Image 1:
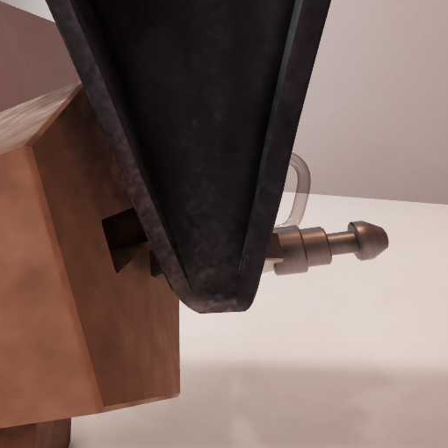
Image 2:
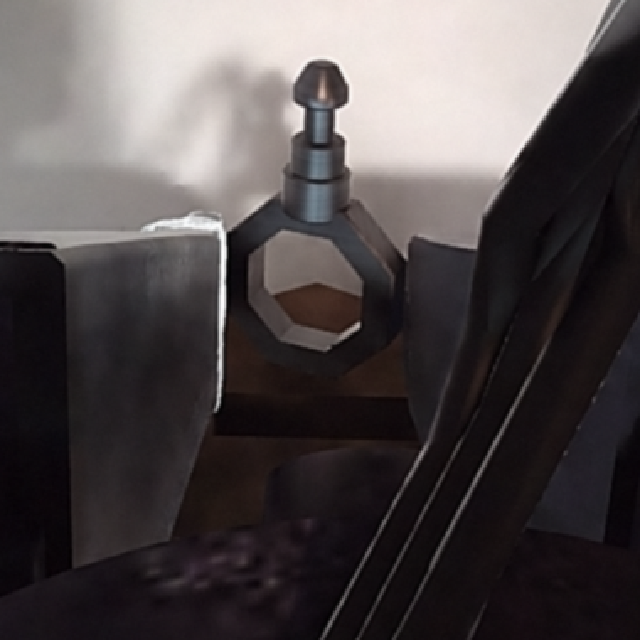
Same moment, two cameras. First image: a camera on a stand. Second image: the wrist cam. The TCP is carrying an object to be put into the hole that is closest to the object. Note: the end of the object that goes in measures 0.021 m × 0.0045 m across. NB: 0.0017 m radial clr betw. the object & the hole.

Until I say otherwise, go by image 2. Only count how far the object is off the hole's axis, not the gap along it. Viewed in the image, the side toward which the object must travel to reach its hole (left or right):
Right
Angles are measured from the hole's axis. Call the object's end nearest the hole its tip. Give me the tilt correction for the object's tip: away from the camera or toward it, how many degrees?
Away from the camera, 6°
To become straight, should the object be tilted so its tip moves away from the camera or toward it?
It should be tilted so its tip moves away from the camera.
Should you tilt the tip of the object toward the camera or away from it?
away
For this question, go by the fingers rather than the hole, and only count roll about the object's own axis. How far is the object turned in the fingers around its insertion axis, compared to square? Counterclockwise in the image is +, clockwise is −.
-25°
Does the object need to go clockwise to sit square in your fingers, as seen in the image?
No
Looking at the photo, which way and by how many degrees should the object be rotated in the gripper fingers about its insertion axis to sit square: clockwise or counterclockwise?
counterclockwise, 25°
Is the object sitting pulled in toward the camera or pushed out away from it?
Pushed out away from the camera, 7 mm.
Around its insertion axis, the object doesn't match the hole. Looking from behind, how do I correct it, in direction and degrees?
Counter-clockwise by 24°
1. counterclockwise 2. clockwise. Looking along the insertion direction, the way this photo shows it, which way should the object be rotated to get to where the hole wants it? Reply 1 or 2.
1
